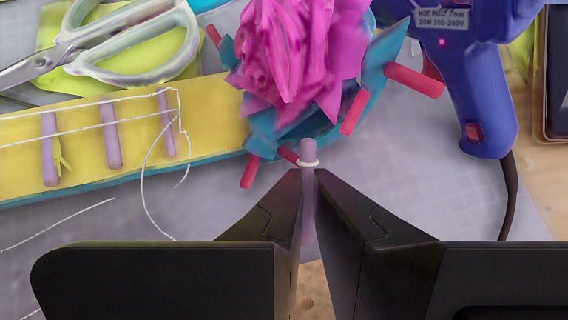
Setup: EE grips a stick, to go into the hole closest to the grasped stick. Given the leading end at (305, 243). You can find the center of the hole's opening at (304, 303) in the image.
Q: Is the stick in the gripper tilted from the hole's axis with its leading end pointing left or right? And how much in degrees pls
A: left, 1 degree
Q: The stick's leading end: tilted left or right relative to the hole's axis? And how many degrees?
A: left, 1 degree
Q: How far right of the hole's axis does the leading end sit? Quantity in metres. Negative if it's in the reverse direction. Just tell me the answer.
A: 0.0001
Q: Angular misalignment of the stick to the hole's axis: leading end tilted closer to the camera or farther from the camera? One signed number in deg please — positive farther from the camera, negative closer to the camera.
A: -2
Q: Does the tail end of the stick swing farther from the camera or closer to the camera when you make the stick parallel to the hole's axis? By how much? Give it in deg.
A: closer, 2 degrees
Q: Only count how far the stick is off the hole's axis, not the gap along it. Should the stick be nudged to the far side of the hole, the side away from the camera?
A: No
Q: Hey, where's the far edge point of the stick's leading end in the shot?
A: (305, 239)
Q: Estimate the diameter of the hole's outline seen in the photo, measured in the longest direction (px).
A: 18 px
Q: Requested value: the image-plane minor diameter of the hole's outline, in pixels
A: 14 px
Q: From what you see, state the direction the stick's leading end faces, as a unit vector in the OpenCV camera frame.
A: [0.00, 0.96, 0.29]
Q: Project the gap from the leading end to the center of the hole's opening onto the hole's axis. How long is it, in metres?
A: 0.0262 m
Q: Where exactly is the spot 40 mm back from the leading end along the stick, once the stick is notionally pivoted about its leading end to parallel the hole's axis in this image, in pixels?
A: (306, 140)
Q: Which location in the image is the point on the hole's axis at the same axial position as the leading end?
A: (305, 246)
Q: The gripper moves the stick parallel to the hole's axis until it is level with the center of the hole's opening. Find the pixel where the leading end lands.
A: (304, 299)
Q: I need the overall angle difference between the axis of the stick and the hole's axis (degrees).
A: 2 degrees
